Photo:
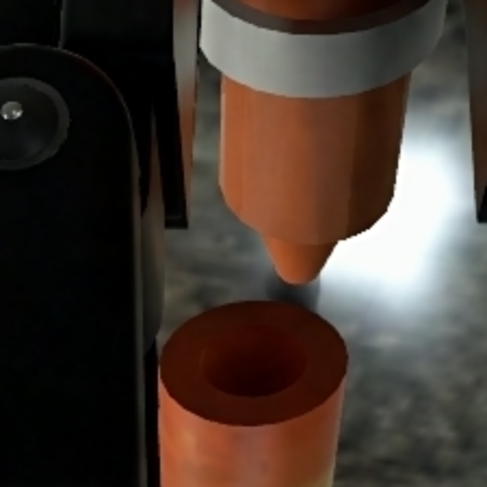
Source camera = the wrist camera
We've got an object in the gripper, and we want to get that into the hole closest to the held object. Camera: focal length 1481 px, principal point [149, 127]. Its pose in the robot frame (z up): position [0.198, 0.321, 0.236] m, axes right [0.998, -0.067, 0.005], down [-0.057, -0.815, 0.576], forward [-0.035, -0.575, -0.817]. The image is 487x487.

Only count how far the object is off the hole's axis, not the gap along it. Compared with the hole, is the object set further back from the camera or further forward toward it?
Further forward

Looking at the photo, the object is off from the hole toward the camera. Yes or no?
Yes

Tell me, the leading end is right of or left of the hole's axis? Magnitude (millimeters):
3.8 mm right

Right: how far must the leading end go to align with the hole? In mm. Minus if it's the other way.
-3.8

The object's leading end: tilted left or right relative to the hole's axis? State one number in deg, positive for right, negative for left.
0

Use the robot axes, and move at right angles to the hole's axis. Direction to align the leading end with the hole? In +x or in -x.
-x

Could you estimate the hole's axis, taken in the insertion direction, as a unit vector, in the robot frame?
[-0.07, -1.00, 0.00]

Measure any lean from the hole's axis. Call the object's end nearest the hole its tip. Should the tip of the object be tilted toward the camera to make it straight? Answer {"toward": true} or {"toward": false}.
{"toward": true}

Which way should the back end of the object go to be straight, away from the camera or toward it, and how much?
Away from the camera, 8 degrees.

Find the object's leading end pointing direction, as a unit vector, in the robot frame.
[-0.05, -0.99, -0.13]

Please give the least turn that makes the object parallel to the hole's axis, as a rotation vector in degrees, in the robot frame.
[-8, 1, -1]
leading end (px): [299, 268]
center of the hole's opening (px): [253, 361]
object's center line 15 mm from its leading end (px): [308, 153]
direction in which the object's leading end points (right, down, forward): [0.02, 0.73, 0.68]
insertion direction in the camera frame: [0.00, 0.82, 0.57]
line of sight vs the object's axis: 42°
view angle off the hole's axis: 46°

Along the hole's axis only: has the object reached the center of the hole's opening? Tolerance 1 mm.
no
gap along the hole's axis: 15.2 mm
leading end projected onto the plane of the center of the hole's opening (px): [290, 385]
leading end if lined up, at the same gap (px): [260, 245]
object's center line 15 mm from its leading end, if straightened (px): [309, 138]
